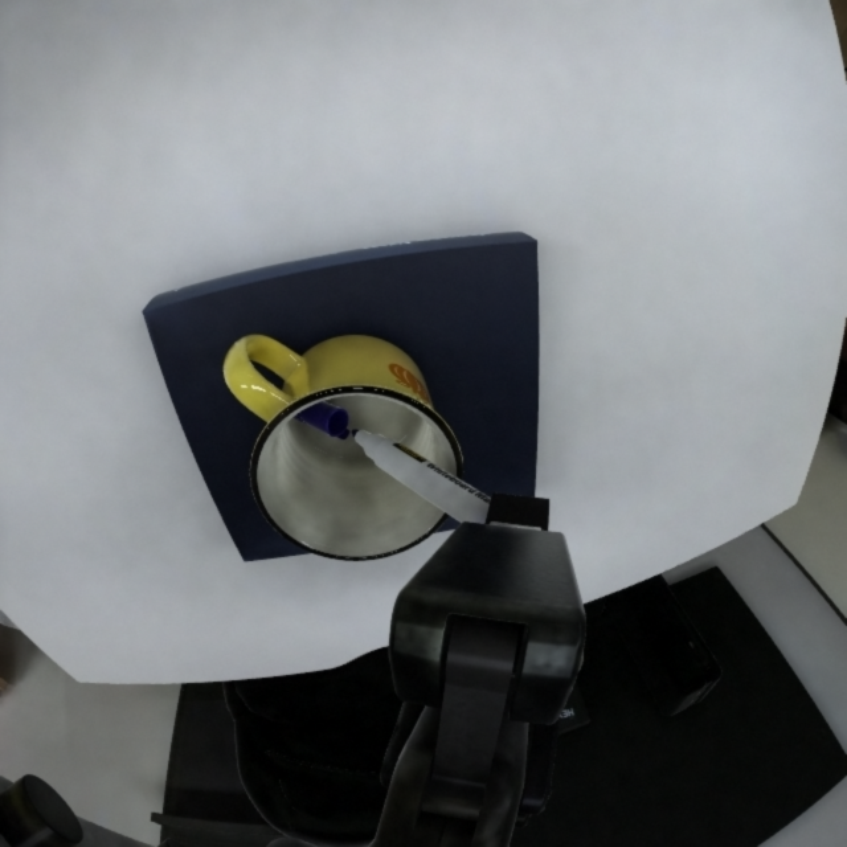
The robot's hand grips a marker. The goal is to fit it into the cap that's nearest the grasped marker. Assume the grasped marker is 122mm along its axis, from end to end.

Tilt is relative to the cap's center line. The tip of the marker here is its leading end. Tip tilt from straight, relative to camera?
6° away from the camera.

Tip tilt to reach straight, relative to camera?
6° toward the camera.

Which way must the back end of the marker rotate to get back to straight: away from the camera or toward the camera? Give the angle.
Away from the camera, 6°

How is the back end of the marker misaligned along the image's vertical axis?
Tilted down

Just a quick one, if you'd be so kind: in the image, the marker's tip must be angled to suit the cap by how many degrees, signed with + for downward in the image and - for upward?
+6°

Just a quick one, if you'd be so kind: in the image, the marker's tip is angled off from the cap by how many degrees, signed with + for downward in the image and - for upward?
-6°

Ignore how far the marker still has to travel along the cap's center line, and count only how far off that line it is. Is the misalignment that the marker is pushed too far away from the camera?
Yes
